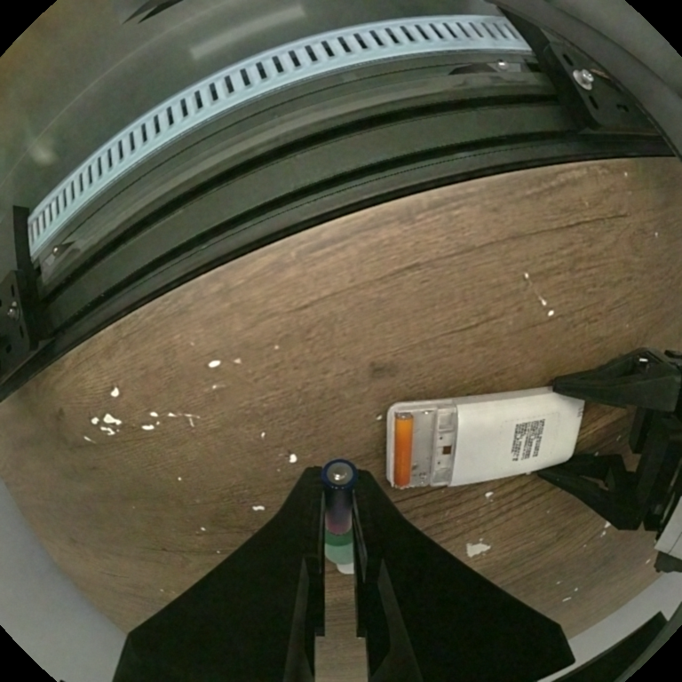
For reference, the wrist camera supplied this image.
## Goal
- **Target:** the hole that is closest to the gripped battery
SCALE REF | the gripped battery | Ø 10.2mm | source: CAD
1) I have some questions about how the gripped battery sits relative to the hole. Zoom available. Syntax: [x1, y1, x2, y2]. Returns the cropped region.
[280, 470, 390, 580]
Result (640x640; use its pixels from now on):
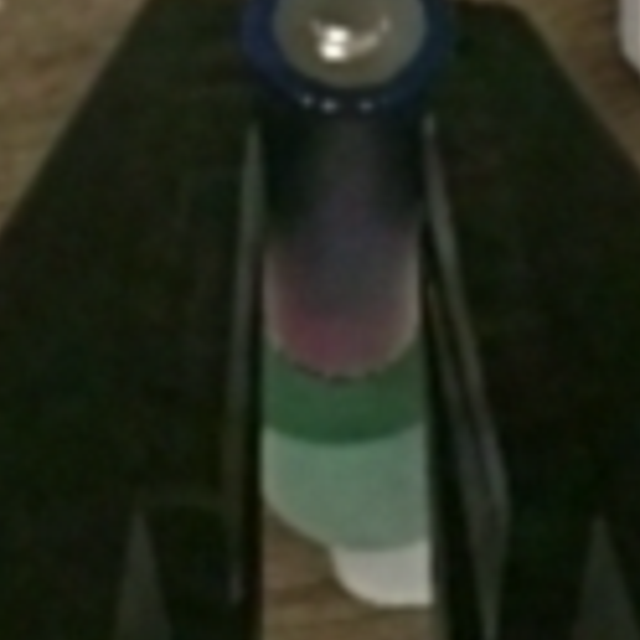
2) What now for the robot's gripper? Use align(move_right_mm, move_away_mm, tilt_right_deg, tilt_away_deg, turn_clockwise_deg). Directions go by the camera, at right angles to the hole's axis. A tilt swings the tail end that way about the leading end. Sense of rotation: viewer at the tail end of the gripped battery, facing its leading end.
align(-0.1, 7.4, -5, 3, 0)
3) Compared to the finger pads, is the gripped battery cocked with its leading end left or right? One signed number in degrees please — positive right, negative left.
0
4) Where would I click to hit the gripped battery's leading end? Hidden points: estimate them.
(342, 311)
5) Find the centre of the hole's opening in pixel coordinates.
(342, 314)
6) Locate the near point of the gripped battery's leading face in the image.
(358, 378)
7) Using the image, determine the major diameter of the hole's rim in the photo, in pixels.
148 px
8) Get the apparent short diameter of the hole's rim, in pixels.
129 px
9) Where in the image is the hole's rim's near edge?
(357, 378)
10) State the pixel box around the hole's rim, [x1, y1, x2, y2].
[268, 250, 415, 379]
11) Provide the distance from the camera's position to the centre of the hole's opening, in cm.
14.8 cm
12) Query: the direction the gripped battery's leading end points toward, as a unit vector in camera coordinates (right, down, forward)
[-0.01, 0.80, 0.60]
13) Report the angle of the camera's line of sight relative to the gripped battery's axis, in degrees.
19°
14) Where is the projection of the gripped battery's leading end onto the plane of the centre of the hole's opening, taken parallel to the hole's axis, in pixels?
(363, 396)
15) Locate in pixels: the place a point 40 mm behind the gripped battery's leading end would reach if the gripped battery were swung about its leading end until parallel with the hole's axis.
(277, 30)
